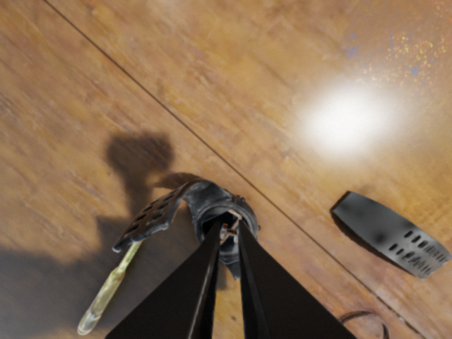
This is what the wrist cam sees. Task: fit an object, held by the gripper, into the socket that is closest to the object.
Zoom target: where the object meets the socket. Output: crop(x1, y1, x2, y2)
crop(180, 170, 310, 300)
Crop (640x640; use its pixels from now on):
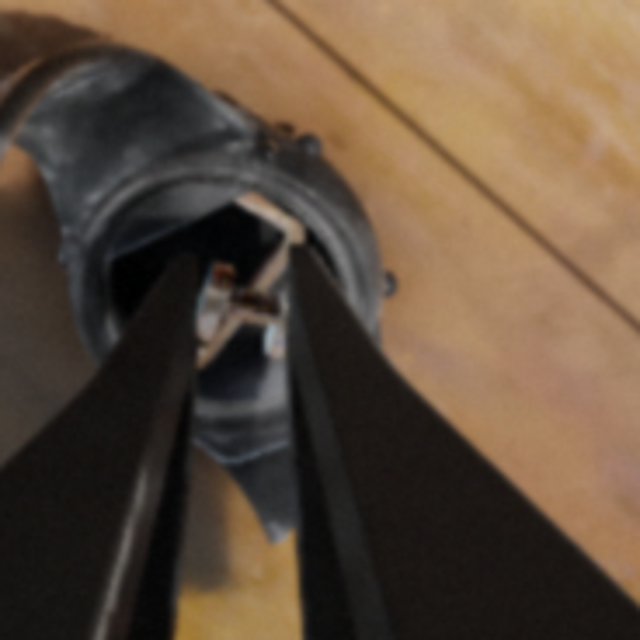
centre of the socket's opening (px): [218, 301]
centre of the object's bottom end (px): [249, 300]
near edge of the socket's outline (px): [239, 188]
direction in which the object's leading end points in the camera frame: [0.03, -0.53, 0.85]
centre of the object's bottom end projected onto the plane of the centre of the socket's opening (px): [251, 286]
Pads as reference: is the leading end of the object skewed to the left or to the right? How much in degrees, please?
Hard to tell from this view: probably between 4° left and 28° right. I'd look again from closer, or from another side.
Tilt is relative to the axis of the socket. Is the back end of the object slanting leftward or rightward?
It slants rightward.
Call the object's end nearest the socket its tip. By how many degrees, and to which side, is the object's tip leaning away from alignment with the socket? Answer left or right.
8 degrees, left
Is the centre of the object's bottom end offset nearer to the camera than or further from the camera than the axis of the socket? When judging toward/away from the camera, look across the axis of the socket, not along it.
nearer
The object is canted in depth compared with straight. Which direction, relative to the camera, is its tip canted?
Toward the camera
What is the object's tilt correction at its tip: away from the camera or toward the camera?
The tip needs 21° away from the camera.
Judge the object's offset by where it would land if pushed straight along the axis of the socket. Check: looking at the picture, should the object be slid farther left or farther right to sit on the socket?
Farther left
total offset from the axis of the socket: 6 mm
